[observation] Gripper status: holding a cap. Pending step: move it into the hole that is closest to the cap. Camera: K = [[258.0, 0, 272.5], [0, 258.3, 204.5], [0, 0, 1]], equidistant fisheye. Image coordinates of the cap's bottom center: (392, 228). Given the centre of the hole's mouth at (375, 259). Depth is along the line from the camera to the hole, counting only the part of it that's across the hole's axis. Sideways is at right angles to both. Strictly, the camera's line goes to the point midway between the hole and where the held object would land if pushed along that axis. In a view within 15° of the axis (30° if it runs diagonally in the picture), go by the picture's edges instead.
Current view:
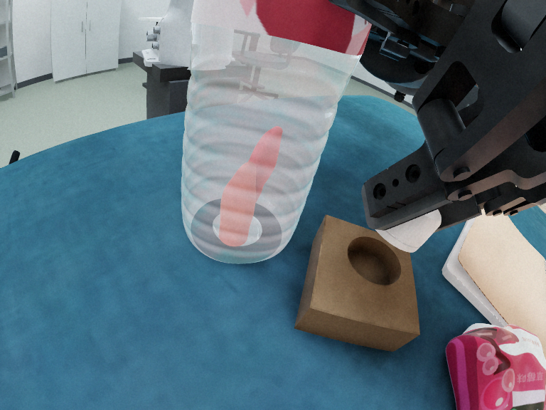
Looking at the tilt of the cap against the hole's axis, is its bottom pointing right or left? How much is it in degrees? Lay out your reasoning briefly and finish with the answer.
Bottom at (392, 228)
10 mm back along its center line: (404, 214)
If it were straight, that would be at (402, 213)
The difference has a component of 2.3 px right
At about 2.08 px/mm, that's 2.3 / 2.08 = 1.1 mm
Its back end leans asin(1.1 / 10) = 6° that way, so its bottom points left
Final answer: left, 6°
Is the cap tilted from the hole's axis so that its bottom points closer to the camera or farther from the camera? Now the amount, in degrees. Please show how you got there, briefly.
Bottom at (392, 228)
10 mm back along its center line: (404, 214)
If it were straight, that would be at (402, 213)
The difference has a component of 1.6 px farther from the camera
At about 1.01 px/mm, that's 1.6 / 1.01 = 1.6 mm
Its back end leans asin(1.6 / 10) = 9° that way, so its bottom points closer to the camera
Final answer: closer, 9°
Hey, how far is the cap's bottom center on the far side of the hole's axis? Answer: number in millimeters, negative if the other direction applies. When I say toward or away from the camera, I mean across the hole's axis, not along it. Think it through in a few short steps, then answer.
Bottom at (392, 228), hole at (375, 259)
Gap along the axis ≈ 21.9 mm
Pushed straight in, it lands at (372, 256)
Its miss has a component of 0.4 px farther from the camera
Scale that way ≈ 1.2 px/mm
Offset = 0.4 / 1.2 = 0.3 mm
Final answer: 0.3
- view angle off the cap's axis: 67°
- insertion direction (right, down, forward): [-0.21, 0.74, 0.64]
